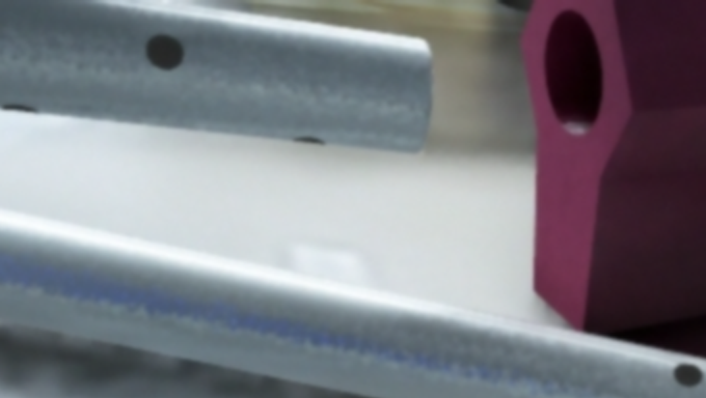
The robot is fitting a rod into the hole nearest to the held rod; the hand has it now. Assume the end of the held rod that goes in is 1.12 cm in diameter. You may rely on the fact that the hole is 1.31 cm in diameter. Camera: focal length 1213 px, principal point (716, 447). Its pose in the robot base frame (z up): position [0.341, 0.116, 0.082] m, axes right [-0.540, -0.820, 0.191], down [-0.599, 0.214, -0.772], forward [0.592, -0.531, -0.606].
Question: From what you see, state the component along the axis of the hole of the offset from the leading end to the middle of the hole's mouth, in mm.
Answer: 18.1 mm
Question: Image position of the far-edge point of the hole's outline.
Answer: (545, 75)
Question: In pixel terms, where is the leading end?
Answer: (423, 97)
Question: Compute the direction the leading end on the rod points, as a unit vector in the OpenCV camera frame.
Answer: [0.92, 0.01, 0.40]
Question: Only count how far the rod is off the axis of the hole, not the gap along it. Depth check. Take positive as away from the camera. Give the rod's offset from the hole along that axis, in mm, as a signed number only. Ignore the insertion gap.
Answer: -2.0
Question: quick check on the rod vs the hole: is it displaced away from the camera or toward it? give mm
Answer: toward the camera, 2.0 mm
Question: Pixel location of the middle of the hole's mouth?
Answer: (572, 73)
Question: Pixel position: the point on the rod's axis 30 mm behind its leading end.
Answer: (86, 54)
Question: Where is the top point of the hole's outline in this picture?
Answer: (566, 9)
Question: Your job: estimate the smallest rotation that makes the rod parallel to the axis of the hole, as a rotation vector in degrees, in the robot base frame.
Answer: [-5, 0, 15]
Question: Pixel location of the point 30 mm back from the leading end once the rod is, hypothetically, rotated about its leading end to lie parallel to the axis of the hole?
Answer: (96, 118)
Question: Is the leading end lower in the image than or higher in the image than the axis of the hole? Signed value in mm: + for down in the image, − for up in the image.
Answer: +1.5
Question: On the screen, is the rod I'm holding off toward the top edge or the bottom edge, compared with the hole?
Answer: bottom
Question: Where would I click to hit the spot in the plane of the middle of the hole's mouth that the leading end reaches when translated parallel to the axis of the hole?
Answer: (582, 87)
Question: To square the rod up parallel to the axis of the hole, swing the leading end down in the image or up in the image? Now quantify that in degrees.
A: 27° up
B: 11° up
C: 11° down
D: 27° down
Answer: B
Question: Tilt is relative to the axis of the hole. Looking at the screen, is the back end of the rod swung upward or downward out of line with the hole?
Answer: upward
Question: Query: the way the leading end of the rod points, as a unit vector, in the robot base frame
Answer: [-0.27, -0.96, -0.08]
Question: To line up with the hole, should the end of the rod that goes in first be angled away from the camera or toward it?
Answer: away
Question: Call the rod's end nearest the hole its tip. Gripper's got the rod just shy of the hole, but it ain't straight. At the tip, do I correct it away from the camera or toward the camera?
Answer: Away
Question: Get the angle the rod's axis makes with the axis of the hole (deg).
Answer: 16°
